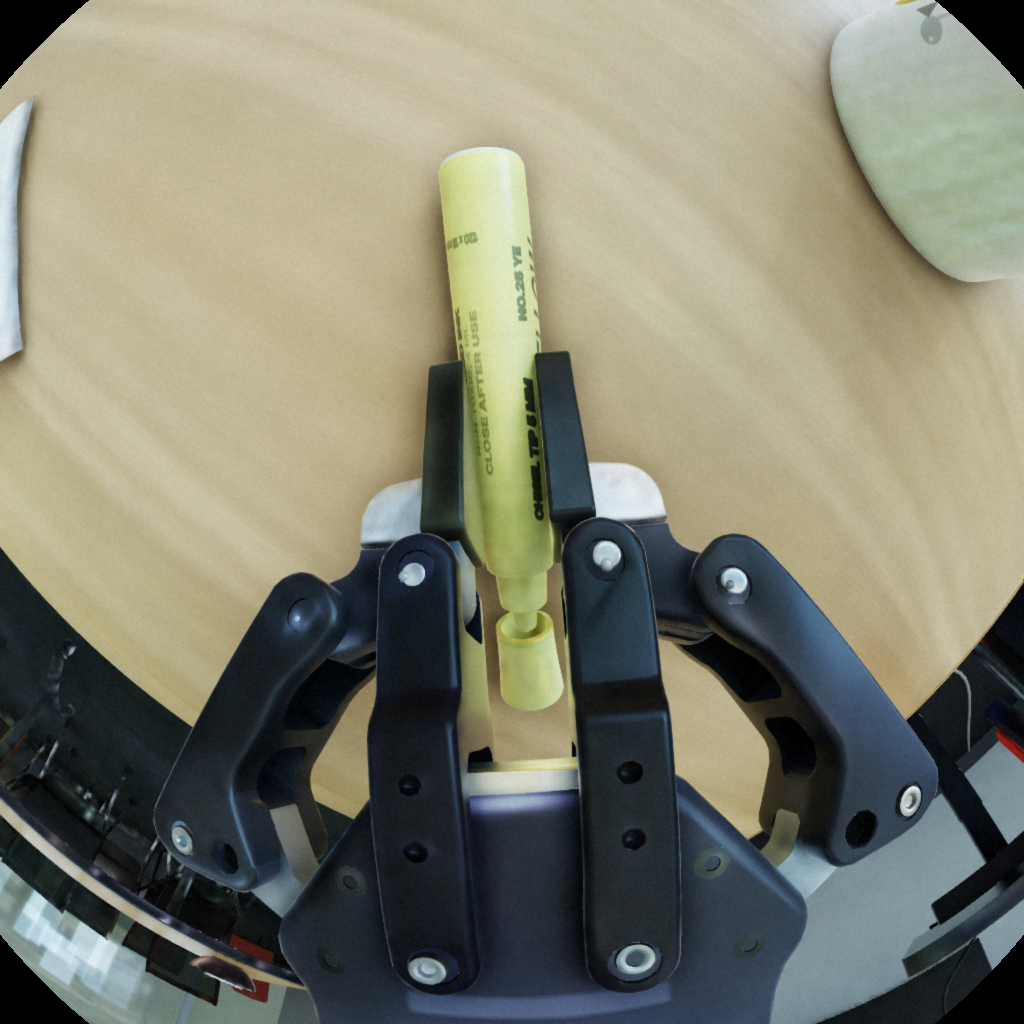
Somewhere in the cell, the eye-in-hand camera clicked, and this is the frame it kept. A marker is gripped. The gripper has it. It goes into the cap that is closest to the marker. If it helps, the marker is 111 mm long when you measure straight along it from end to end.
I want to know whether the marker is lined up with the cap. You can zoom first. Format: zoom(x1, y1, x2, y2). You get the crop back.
zoom(430, 510, 610, 690)
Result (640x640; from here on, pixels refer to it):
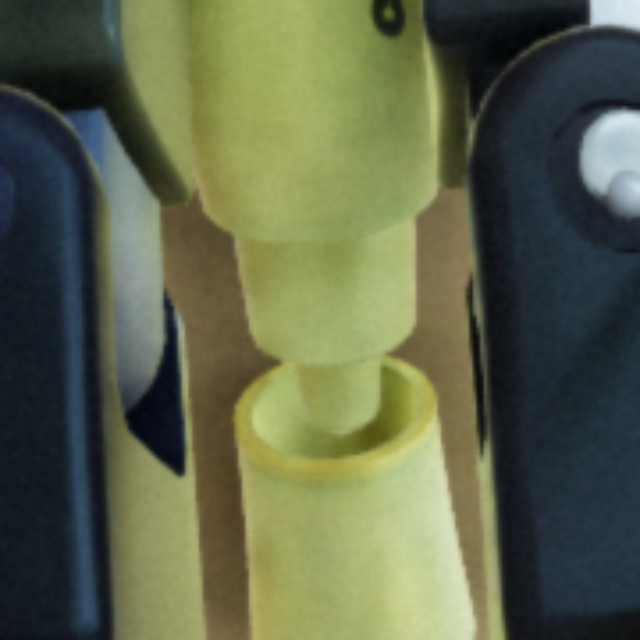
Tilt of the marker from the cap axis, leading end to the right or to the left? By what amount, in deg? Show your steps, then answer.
Leading end at (343, 435)
30 mm back along its center line: (306, 36)
If it were straight, that would be at (296, 50)
The difference has a component of 11.5 px to the right
At about 15.97 px/mm, that's 11.5 / 15.97 = 0.7 mm
Its rear end leans asin(0.7 / 30) = 1° that way, so its leading end points to the left
Answer: Left, 1 deg
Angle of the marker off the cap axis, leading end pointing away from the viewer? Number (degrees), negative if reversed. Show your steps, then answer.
Leading end at (343, 435)
30 mm back along its center line: (306, 36)
If it were straight, that would be at (296, 50)
The difference has a component of 13.7 px away from the viewer
At about 6.4 px/mm, that's 13.7 / 6.4 = 2.1 mm
Its rear end leans asin(2.1 / 30) = 4° that way, so its leading end points toward the viewer
Answer: -4
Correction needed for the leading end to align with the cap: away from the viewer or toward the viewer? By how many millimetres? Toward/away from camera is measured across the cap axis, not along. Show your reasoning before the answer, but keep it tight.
Leading end at (343, 435), cap at (334, 407)
Gap along the axis ≈ 2.6 mm
Pushed straight in, it lands at (347, 463)
Its miss has a component of 56.8 px toward the viewer
Scale that way ≈ 8.21 px/mm
Offset = 56.8 / 8.21 = 6.9 mm
Answer: Away, 6.9 mm
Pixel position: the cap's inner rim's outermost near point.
(340, 458)
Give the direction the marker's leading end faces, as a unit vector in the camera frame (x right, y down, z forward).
[0.09, 0.95, 0.31]
